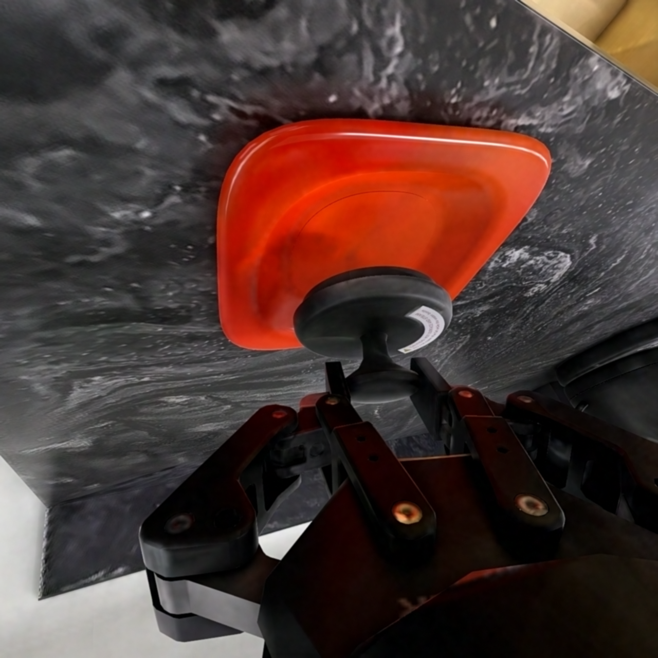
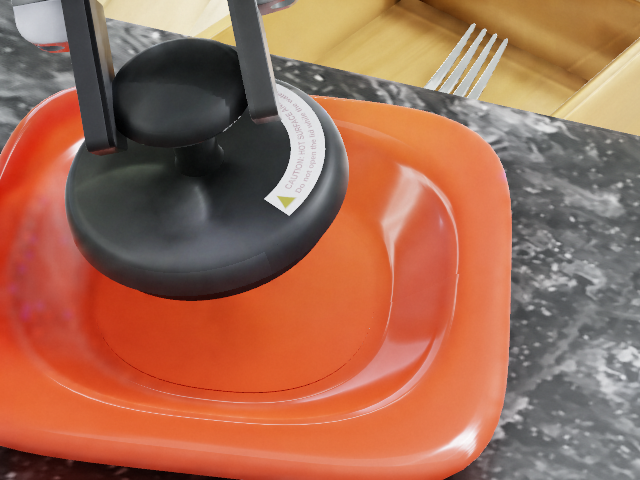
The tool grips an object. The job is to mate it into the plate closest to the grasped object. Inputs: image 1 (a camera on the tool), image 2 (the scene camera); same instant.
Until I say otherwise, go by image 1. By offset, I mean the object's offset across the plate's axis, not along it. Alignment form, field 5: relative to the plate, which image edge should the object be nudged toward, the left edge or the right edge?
Right edge

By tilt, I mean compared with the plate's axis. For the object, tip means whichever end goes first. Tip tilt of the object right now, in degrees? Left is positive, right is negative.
-12.2°
